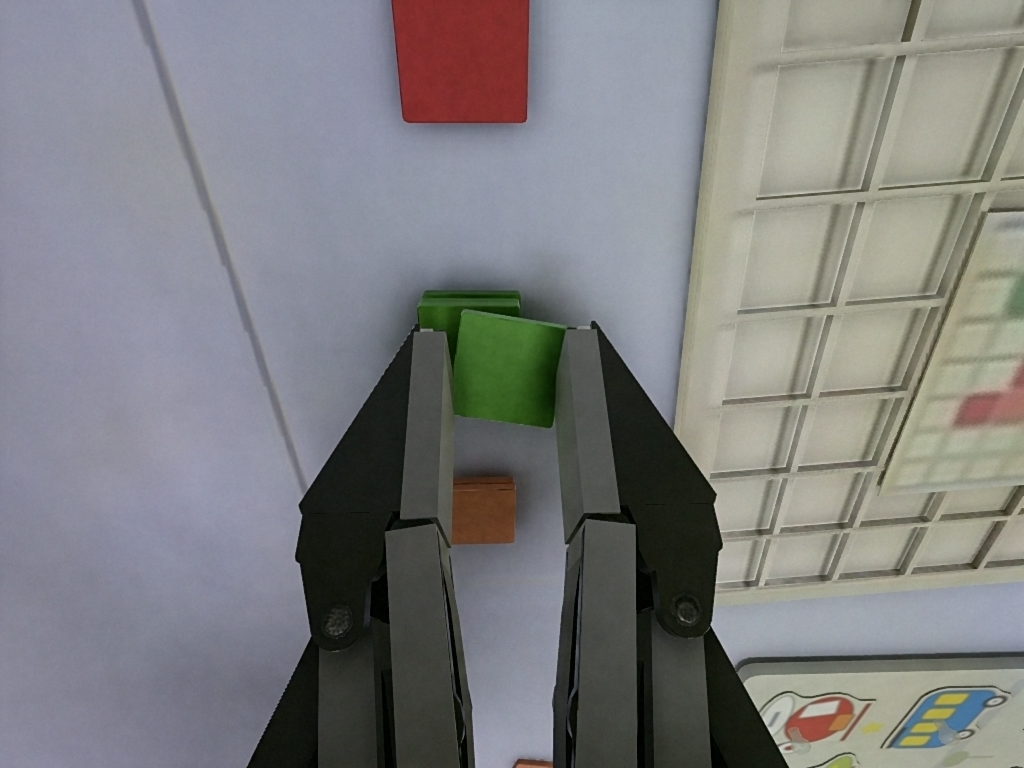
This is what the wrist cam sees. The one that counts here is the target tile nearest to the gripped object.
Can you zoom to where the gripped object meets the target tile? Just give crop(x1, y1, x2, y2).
crop(340, 200, 660, 520)
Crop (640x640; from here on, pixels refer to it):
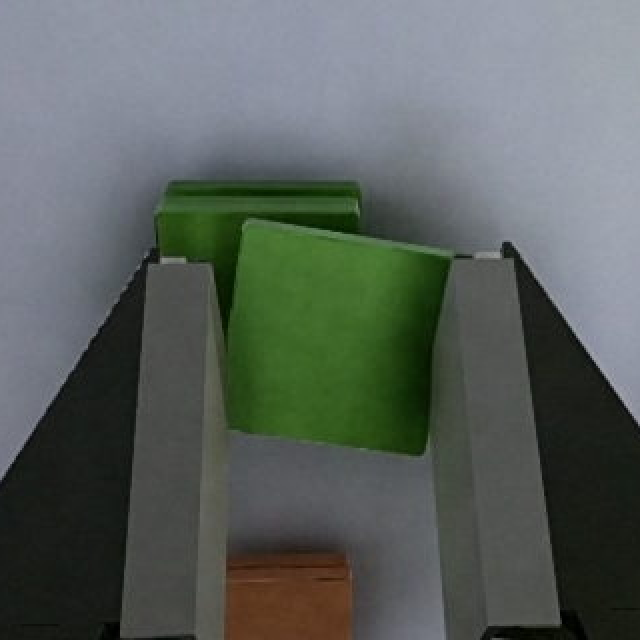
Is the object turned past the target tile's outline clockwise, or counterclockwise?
clockwise
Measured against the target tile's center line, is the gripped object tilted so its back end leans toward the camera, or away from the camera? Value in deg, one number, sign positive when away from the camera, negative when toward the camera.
-6
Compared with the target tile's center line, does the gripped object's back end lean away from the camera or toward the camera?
toward
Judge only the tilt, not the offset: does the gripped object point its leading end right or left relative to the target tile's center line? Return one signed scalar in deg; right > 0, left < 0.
1
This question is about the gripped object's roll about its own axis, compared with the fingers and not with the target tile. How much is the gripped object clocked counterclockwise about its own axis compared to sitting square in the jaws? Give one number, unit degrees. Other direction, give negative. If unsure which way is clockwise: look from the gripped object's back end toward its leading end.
-10
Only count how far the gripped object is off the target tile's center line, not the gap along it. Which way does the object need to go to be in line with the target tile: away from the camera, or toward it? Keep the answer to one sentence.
It needs to go away from the camera.
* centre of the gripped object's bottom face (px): (337, 338)
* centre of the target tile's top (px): (259, 303)
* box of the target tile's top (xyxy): [152, 211, 361, 387]
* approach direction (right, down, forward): [-0.04, -0.52, 0.85]
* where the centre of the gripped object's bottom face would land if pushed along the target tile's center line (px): (333, 282)
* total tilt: 6°
